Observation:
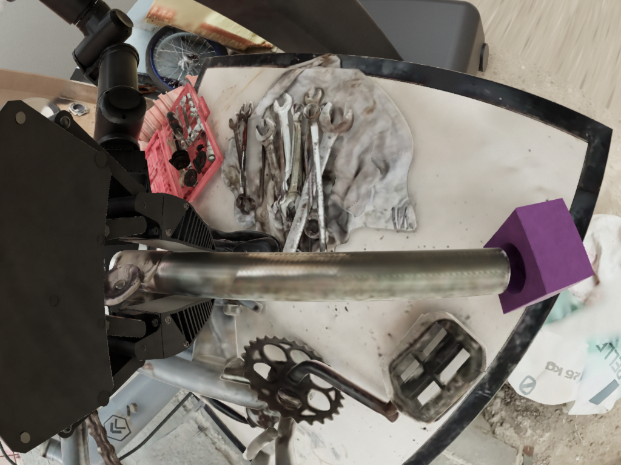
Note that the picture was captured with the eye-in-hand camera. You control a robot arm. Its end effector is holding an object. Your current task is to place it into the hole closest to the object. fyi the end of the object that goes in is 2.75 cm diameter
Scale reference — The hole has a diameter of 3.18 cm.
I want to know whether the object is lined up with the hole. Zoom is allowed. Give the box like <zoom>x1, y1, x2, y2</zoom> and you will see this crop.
<zoom>330, 160, 550, 380</zoom>
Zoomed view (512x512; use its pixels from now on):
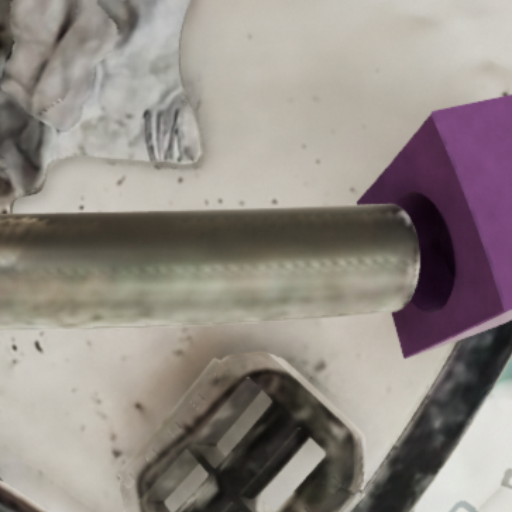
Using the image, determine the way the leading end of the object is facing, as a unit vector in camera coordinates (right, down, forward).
[0.99, -0.02, -0.12]
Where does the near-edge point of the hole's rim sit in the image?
(452, 243)
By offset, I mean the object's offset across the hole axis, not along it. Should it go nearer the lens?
Yes
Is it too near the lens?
No
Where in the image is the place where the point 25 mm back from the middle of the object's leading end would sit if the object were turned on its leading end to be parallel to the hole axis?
(309, 279)
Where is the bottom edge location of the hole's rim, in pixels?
(432, 313)
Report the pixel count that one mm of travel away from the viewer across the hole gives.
1.9
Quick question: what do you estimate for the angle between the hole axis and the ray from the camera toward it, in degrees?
58°
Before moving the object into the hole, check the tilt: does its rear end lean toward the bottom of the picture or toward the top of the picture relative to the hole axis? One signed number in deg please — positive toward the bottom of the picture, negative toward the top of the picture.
-9
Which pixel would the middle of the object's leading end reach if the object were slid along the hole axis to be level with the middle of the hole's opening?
(417, 250)
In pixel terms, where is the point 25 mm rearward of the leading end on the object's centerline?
(308, 263)
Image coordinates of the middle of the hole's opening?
(420, 252)
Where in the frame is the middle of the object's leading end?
(393, 257)
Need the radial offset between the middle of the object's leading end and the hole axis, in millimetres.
1.7 mm
